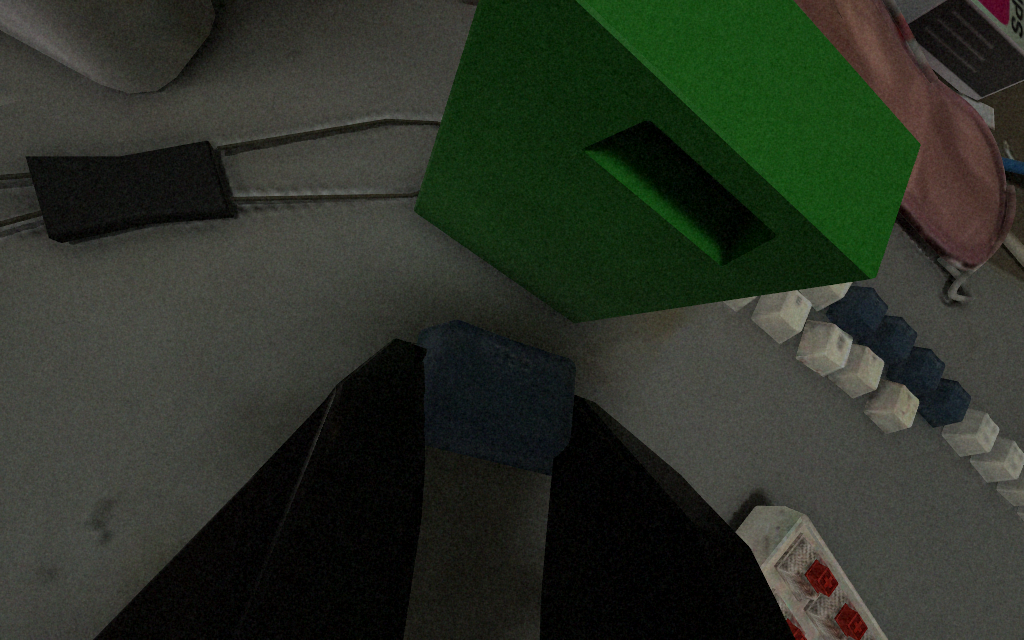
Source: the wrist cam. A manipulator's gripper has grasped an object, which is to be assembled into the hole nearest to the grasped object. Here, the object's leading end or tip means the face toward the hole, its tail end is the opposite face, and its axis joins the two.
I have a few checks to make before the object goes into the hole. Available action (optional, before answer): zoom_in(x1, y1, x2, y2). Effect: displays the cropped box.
zoom_in(300, 0, 900, 600)
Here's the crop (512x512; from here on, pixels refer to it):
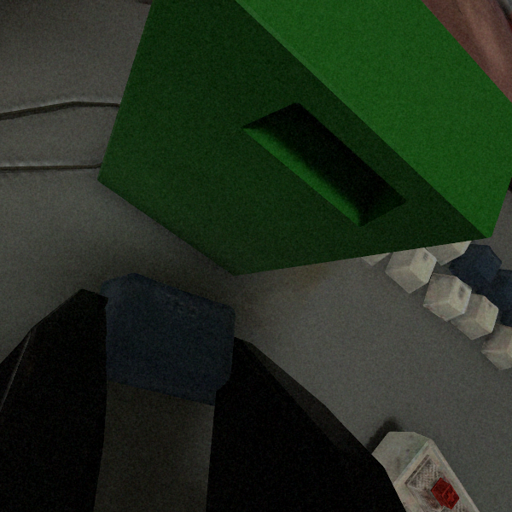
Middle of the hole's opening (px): (326, 168)
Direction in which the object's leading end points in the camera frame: [0.16, -0.87, 0.47]
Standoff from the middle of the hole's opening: 29 mm
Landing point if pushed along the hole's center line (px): (241, 181)
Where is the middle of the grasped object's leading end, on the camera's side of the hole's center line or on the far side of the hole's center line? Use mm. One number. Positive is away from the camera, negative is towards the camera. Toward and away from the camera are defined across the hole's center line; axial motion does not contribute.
+15
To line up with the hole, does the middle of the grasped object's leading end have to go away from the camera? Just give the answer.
No
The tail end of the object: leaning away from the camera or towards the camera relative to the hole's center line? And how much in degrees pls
13° towards
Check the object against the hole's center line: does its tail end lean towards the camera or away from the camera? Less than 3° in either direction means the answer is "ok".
Towards
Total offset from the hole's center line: 20 mm
